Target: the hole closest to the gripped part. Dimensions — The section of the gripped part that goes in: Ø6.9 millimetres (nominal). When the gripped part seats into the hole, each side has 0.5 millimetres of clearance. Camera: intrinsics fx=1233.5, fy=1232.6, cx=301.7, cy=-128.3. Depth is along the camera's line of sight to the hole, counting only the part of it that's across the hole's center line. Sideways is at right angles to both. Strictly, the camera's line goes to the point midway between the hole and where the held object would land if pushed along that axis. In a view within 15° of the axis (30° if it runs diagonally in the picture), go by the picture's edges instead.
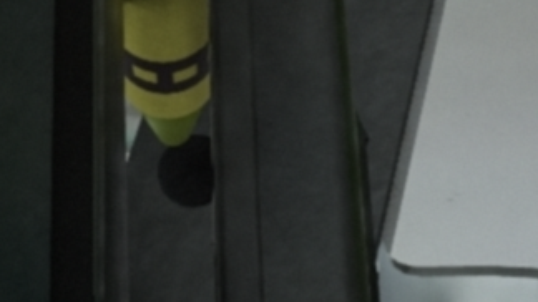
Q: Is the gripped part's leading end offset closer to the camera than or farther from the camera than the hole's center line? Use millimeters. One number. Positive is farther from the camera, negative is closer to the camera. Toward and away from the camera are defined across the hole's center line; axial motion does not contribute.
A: -3.5
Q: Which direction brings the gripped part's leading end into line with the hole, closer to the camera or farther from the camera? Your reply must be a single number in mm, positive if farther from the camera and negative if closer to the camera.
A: +3.5
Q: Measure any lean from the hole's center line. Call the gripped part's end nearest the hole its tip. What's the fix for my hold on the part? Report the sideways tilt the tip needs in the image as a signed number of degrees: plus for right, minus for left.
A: 5.9°
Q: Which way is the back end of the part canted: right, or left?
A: It's canted right.
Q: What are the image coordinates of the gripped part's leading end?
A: (174, 131)
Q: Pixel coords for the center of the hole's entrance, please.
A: (194, 170)
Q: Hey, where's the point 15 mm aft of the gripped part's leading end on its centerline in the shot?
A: (168, 65)
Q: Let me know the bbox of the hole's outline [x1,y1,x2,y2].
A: [157, 134, 231, 207]
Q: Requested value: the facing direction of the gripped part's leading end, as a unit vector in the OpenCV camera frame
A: [-0.06, 0.53, 0.85]
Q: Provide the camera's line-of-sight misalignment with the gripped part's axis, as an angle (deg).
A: 20.0
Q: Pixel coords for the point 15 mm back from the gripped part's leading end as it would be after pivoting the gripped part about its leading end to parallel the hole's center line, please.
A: (148, 67)
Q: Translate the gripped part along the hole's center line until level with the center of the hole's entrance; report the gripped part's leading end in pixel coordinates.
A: (202, 202)
